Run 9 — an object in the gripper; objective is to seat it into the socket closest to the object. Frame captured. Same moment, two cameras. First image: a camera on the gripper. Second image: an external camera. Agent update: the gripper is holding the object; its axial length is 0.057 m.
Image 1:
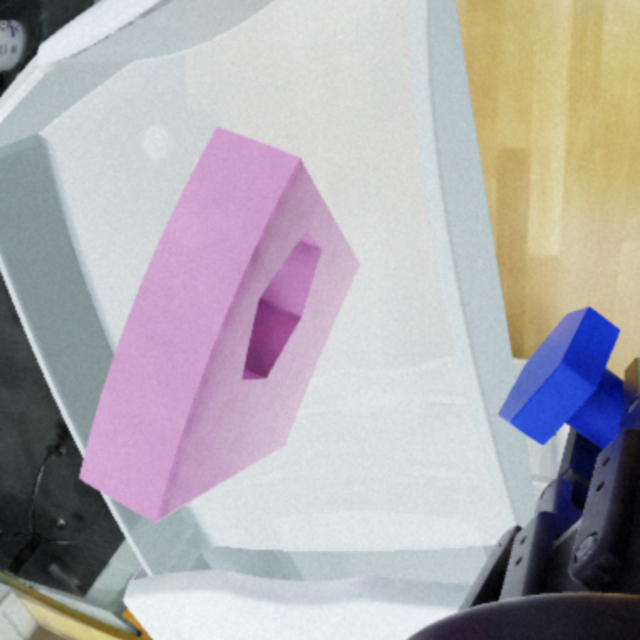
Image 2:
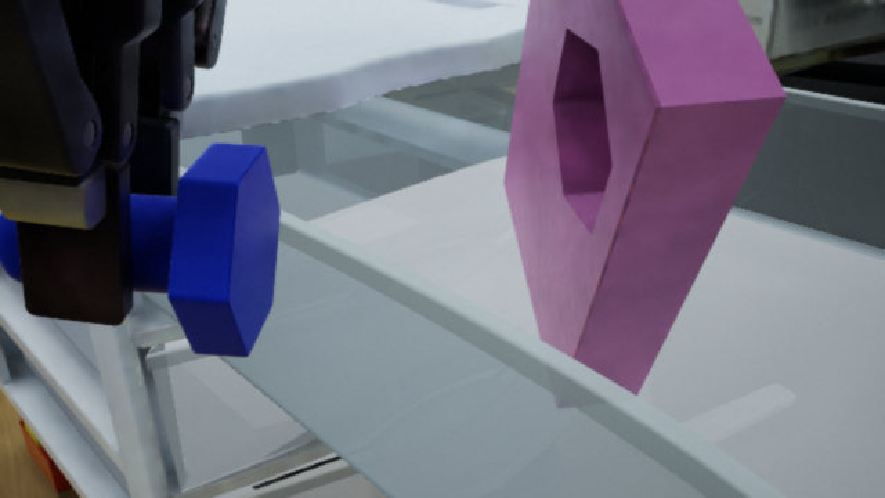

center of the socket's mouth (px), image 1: (283, 309)
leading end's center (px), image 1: (540, 363)
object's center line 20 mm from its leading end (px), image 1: (589, 398)
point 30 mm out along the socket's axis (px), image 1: (375, 349)
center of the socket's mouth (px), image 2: (579, 130)
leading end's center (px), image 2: (257, 250)
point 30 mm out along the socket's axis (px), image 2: (456, 141)
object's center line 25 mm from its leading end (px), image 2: (151, 243)
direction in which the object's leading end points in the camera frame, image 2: [1.00, 0.06, -0.02]
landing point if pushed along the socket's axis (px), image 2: (585, 219)
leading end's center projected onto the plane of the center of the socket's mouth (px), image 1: (315, 265)
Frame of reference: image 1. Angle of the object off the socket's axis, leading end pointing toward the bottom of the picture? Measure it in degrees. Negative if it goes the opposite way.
-12
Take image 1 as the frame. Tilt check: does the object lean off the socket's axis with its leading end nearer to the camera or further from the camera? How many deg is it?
0°
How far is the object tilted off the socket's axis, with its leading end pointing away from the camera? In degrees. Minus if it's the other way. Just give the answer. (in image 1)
0
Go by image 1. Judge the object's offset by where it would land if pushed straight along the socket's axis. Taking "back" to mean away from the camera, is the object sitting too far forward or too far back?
too far back
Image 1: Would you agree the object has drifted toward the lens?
No
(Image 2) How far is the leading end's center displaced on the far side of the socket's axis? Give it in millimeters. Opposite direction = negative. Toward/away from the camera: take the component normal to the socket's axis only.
+0.1
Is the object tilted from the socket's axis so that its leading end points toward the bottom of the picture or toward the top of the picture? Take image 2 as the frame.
down
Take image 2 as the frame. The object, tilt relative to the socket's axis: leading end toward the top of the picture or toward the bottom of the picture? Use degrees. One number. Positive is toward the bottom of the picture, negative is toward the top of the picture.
+9
